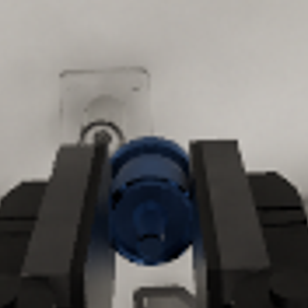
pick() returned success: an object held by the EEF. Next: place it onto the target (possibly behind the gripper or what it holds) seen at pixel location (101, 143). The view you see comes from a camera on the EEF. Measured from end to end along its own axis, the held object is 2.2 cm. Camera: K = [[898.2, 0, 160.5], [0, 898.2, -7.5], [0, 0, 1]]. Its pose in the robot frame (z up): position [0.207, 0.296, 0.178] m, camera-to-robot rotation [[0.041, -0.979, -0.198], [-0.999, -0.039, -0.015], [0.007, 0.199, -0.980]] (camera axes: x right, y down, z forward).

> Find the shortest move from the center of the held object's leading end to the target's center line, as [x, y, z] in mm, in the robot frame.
[-4.0, 8.9, 0.0]

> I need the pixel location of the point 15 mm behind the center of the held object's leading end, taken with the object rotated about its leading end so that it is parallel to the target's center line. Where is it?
x=150, y=223

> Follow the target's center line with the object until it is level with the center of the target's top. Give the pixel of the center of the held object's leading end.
x=151, y=124

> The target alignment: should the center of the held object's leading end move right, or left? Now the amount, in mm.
8.7 mm left

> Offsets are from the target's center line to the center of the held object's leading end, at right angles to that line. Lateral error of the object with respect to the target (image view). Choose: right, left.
Right

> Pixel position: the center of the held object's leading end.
x=151, y=179

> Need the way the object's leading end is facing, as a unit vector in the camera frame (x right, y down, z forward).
[0.00, -0.19, 0.98]

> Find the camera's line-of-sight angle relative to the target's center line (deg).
21.2

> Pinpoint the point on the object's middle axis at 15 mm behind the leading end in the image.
x=150, y=222

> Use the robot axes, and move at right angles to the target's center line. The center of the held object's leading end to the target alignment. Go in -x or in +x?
-x

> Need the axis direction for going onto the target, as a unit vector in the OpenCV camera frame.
[-0.01, -0.20, 0.98]

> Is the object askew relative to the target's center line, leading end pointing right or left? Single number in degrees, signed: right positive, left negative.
0.2

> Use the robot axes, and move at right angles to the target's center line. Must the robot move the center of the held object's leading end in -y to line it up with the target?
no

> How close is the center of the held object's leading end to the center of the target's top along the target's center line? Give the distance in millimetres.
24.6 mm

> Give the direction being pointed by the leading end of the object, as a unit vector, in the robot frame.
[0.00, 0.00, -1.00]

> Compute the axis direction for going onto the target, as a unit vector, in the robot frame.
[0.00, 0.00, -1.00]

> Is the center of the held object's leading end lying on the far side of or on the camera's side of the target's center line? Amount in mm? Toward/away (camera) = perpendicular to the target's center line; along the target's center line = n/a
4.4 mm to the camera's side

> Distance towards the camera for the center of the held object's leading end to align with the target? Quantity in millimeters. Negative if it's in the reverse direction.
-4.4
